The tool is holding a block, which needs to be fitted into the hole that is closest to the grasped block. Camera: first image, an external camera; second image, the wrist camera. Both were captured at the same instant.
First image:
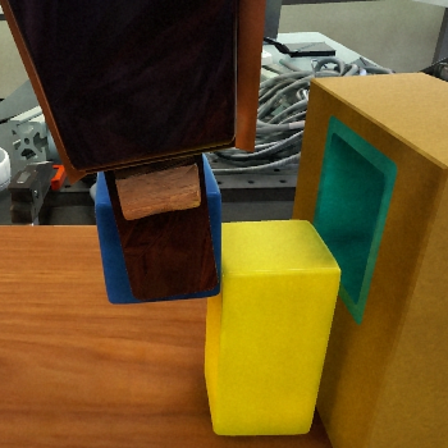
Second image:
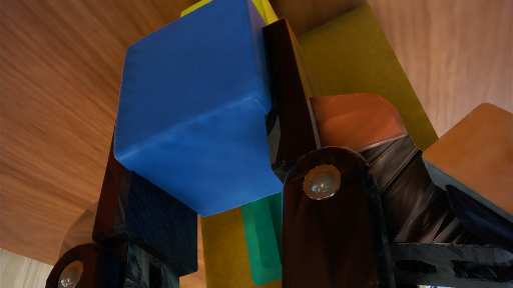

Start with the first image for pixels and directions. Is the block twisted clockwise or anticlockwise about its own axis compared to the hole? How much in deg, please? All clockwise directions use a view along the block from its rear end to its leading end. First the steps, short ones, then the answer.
Across its leading end, its midline runs from (212, 267) to (213, 167)
Matched to the hole, that would run from (213, 268) to (212, 166)
So it's rolled about 2° clockwise
Answer: 2 degrees clockwise

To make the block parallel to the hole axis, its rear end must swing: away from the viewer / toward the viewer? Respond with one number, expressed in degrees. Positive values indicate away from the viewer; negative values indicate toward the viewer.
0

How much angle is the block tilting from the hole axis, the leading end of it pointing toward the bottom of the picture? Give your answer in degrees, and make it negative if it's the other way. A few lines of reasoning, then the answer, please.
Leading end at (213, 220)
30 mm back along its center line: (103, 230)
If it were straight, that would be at (103, 224)
The difference has a component of 5.4 px toward the bottom of the picture
At about 3.63 px/mm, that's 5.4 / 3.63 = 1.5 mm
Its rear end leans asin(1.5 / 30) = 3° that way, so its leading end points toward the top of the picture
Answer: -3

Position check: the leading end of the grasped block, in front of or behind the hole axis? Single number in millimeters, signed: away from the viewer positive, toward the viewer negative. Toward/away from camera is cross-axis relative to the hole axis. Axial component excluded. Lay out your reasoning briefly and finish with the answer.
The first image: leading end at (213, 220), hole at (344, 214)
The second image: leading end at (252, 145), hole at (303, 197)
Let g be the gap along the axis, d the offset away from the first image's camera, and s the offset downward in the first image
s ≈ 0.2 mm
In the first image it looks 32.5 mm out along the axis: 0.93 g + 0.37 d = 32.5
In the second image it looks -0.4 mm across the axis (right is positive): 1.0 d - 0.01 s = -0.4
Solving: g = 35.1 mm, d = -0.4 mm
Answer: -0.4
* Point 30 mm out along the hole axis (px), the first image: (231, 219)
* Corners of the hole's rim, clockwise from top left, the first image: (332, 130), (386, 176), (356, 307), (314, 241)
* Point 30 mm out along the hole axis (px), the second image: (262, 154)
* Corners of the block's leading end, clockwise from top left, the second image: (198, 119), (298, 76), (323, 180), (202, 221)
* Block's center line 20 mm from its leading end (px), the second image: (207, 98)
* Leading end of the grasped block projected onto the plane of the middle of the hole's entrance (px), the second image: (302, 197)
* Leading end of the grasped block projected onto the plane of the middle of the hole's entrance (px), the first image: (344, 215)

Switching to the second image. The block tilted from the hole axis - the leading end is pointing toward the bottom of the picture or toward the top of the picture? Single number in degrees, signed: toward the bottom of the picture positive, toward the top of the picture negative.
2

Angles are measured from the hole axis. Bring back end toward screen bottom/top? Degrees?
Toward screen bottom, 2°
